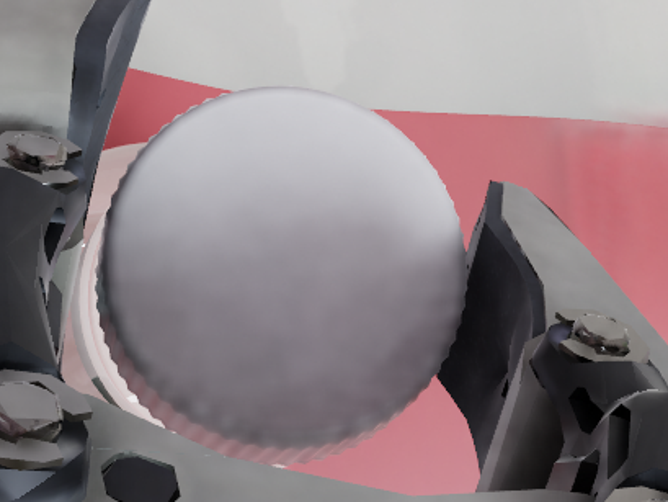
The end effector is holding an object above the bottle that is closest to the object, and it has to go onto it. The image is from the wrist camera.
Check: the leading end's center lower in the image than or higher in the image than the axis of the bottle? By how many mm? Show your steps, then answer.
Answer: Leading end at (273, 283), bottle at (242, 294)
Gap along the axis ≈ 26.2 mm
Pushed straight on, it lands at (236, 293)
Its miss has a component of 0.7 px toward the top of the picture
Scale that way ≈ 7.6 px/mm
Offset = 0.7 / 7.6 = 0.1 mm
Answer: 0.1 mm higher
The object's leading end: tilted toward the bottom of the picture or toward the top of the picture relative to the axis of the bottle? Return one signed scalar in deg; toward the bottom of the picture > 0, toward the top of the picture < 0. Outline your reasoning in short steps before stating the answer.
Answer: Leading end at (273, 283)
10 mm back along its center line: (284, 262)
If it were straight, that would be at (290, 278)
The difference has a component of 16.0 px toward the top of the picture
At about 9.2 px/mm, that's 16.0 / 9.2 = 1.7 mm
Its tail end leans asin(1.7 / 10) = 10° that way, so its leading end points toward the bottom of the picture
Answer: +10
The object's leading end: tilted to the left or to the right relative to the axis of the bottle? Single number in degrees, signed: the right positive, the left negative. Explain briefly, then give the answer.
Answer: Leading end at (273, 283)
10 mm back along its center line: (284, 262)
If it were straight, that would be at (290, 278)
The difference has a component of 5.3 px to the left
At about 8.91 px/mm, that's 5.3 / 8.91 = 0.6 mm
Its tail end leans asin(0.6 / 10) = 3° that way, so its leading end points to the right
Answer: +3
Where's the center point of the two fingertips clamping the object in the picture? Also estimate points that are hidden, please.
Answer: (288, 173)
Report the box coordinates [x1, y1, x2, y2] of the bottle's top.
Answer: [89, 143, 388, 451]
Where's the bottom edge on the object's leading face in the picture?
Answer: (277, 467)
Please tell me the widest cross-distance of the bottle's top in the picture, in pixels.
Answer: 310
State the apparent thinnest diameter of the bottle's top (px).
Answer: 296
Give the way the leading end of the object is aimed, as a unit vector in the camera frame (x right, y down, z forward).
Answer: [-0.13, 0.39, 0.91]
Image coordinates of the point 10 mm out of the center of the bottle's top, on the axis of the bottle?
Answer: (255, 290)
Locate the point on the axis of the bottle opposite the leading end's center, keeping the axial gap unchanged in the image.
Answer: (280, 283)
